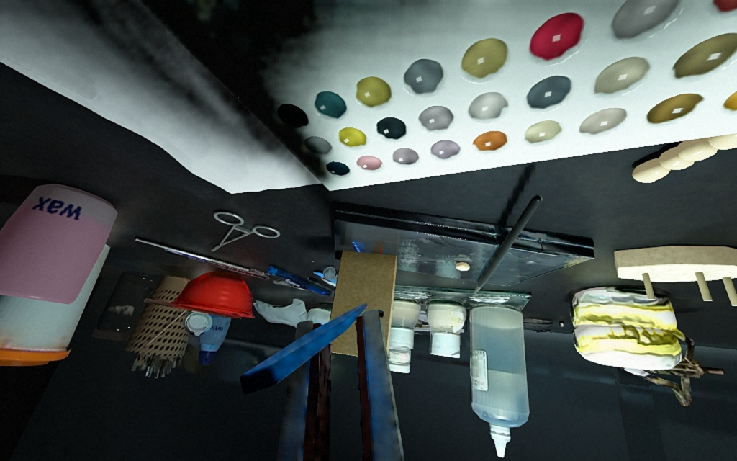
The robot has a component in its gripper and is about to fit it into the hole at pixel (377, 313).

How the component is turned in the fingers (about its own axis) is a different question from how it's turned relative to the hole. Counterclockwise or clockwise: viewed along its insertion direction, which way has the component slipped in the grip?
It has slipped counterclockwise in the grip.

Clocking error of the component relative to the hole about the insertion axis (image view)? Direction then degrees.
CCW 27 deg

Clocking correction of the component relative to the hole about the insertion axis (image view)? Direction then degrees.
CW 27 deg

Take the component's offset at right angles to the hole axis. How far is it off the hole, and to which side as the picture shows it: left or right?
7.8 mm to the left

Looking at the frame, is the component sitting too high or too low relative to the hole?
Too high

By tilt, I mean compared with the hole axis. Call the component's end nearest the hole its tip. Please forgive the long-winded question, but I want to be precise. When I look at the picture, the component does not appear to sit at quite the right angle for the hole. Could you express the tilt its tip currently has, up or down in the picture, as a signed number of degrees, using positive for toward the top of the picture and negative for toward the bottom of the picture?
+12°

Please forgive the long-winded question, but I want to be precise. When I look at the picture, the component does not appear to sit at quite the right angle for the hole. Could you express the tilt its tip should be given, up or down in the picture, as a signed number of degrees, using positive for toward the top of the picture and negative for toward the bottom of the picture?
-12°

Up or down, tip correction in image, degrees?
Down 12°
